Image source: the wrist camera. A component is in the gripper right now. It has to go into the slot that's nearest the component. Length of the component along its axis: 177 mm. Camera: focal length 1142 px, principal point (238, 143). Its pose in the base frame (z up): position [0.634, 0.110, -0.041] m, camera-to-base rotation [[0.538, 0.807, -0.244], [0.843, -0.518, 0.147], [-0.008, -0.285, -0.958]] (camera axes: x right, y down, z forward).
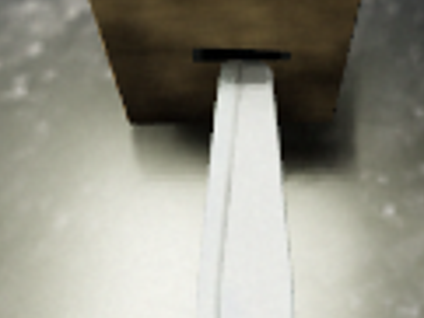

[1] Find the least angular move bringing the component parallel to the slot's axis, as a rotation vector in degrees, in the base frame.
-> [5, 8, 1]

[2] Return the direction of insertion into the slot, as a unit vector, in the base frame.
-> [-0.85, 0.53, 0.00]

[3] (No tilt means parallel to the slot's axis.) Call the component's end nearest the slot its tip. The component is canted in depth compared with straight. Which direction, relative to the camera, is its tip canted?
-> Away from the camera

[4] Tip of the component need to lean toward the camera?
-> Yes

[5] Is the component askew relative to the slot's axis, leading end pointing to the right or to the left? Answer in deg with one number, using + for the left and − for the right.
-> -1

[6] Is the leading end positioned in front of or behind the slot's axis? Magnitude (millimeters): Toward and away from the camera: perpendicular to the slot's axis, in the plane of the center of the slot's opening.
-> 0.8 mm behind

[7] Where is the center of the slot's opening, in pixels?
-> (241, 54)

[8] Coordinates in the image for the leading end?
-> (246, 61)

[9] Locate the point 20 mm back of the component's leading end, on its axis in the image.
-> (245, 189)

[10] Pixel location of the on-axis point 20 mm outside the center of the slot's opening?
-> (244, 189)

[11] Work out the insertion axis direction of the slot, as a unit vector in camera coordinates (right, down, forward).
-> [-0.02, -0.96, 0.29]

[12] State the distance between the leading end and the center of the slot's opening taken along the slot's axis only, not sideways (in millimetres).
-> 0.8

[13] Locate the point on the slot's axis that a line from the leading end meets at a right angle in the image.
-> (241, 60)

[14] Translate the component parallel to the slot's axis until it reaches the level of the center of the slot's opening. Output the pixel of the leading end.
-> (245, 56)

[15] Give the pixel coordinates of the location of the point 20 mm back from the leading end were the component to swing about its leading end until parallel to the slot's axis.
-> (248, 196)
